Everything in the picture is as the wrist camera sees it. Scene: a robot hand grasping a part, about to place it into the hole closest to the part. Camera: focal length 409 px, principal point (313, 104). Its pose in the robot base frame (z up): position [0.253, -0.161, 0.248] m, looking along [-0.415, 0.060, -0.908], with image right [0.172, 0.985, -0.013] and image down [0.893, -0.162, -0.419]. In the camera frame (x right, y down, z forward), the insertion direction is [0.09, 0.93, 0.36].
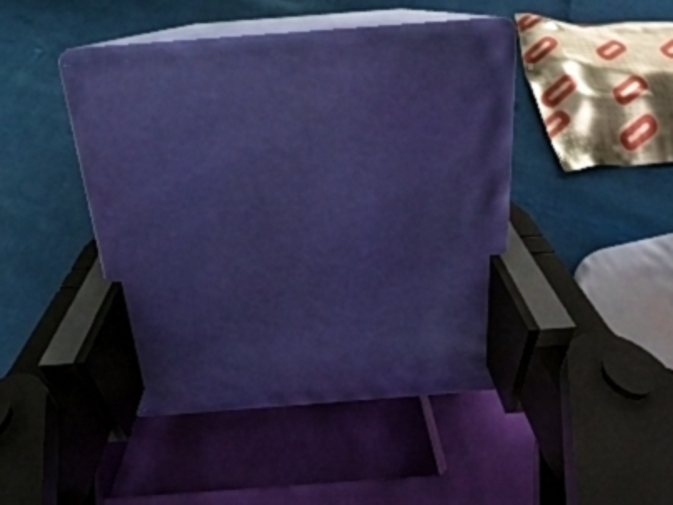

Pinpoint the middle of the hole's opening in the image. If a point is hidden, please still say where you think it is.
(277, 323)
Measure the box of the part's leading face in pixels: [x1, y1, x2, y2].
[131, 208, 501, 422]
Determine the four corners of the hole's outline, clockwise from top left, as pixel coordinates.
(186, 244), (382, 228), (449, 474), (82, 500)
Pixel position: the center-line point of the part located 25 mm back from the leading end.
(306, 198)
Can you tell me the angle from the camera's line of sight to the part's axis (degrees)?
52 degrees
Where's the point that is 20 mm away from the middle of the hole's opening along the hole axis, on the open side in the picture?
(268, 268)
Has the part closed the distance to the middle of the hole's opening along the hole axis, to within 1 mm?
No
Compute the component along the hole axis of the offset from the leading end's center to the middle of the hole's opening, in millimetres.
13.1 mm
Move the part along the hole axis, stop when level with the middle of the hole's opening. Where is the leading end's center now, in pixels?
(317, 317)
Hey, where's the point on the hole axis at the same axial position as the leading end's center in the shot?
(271, 288)
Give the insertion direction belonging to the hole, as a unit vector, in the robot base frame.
[0.70, -0.04, -0.72]
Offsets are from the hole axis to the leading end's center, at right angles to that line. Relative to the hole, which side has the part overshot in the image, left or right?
Right
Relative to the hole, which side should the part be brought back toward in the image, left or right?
Left
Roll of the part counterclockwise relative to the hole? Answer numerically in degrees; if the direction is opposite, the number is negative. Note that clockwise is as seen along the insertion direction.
0
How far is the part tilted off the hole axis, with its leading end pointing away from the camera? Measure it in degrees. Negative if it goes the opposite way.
-7
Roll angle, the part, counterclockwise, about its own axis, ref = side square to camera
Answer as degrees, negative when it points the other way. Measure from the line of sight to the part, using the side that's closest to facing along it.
-2
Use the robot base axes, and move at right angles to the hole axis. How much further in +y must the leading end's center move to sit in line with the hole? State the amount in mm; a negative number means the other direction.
-11.6
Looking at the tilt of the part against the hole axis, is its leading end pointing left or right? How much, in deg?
Left, 2 degrees
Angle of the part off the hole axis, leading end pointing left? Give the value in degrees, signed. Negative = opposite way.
2
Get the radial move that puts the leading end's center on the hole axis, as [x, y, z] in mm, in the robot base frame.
[-0.4, -11.6, 0.4]
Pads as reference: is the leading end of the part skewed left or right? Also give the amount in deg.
0 degrees
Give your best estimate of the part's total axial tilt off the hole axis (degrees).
7 degrees
